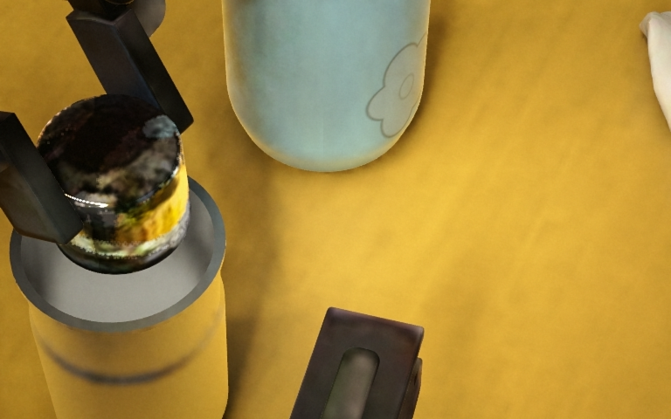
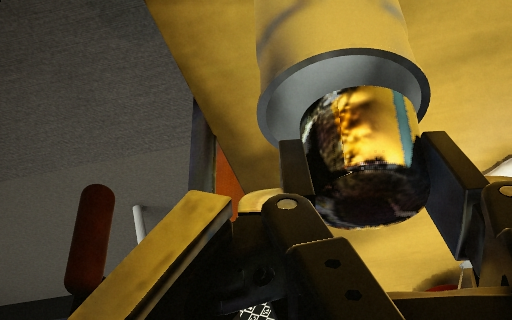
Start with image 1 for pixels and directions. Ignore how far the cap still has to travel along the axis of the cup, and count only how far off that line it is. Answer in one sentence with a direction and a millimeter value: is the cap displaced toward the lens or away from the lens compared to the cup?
It is displaced 3.3 mm away from the lens.
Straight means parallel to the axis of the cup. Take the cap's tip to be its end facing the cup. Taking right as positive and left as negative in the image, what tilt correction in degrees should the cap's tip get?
-2.5°
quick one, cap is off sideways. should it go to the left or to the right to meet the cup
to the left
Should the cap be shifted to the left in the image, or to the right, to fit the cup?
It should be shifted to the left.
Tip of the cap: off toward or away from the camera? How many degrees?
Away, 2.0°
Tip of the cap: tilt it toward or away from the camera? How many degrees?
Toward, 2.0°
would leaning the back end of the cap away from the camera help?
yes
